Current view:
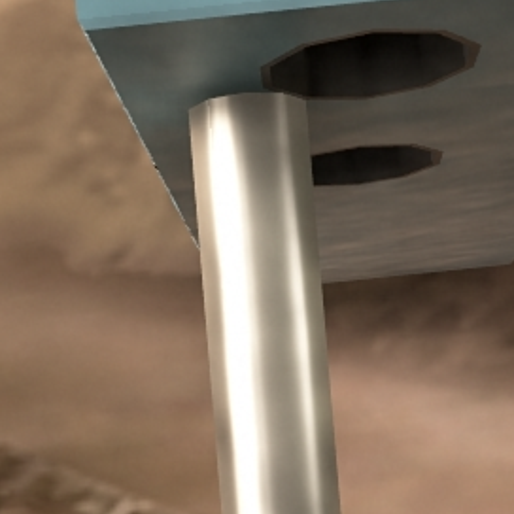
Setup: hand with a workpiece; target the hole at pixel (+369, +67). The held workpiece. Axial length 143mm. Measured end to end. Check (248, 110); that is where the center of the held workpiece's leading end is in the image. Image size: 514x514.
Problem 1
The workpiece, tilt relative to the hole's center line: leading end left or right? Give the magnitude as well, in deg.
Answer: right, 1°
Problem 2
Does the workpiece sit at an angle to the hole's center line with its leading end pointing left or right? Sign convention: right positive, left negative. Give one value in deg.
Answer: +1
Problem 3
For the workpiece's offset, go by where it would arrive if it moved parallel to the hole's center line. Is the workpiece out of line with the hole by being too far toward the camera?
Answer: No
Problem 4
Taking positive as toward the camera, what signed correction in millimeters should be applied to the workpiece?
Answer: +5 mm
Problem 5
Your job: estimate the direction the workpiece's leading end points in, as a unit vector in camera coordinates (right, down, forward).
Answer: [-0.08, -1.00, 0.04]
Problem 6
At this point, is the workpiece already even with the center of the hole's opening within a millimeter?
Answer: yes
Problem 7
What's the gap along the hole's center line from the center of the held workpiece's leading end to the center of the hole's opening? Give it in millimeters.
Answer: 1 mm
